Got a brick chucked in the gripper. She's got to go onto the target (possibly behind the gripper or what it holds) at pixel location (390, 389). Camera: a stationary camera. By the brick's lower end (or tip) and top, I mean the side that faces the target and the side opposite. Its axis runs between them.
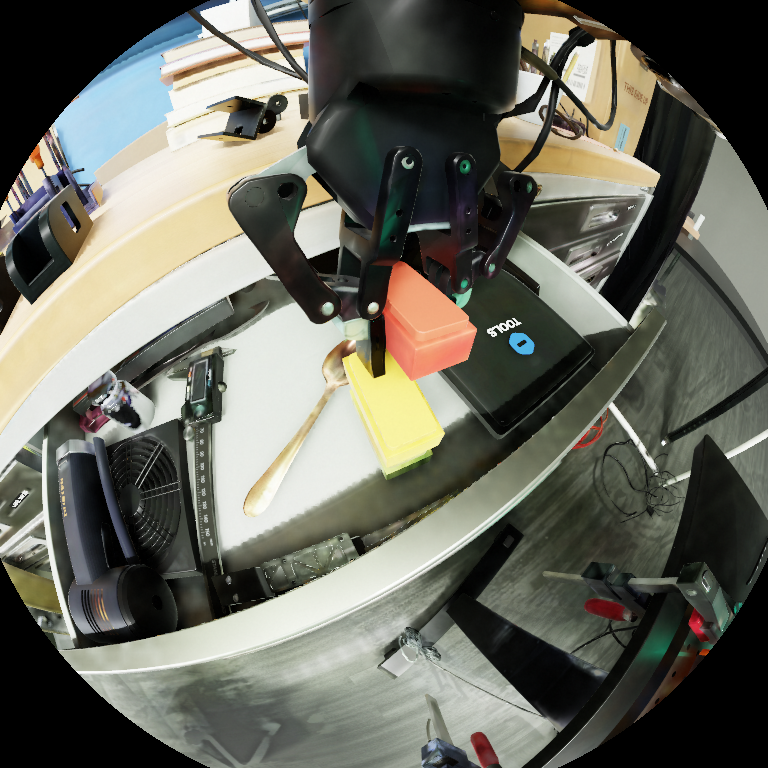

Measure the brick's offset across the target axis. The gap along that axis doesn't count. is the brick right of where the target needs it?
yes
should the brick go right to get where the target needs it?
no
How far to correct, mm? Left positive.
6 mm
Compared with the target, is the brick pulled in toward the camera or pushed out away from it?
Pushed out
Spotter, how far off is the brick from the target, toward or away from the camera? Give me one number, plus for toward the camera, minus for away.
-26 mm
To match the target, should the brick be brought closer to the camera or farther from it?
Closer
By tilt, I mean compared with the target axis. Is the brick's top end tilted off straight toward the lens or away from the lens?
Away from the lens, 11 degrees.
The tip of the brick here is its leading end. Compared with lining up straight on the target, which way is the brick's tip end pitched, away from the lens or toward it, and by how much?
Toward the lens, 11°
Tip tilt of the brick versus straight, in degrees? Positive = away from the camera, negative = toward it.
-11°
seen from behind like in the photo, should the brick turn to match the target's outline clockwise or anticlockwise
clockwise
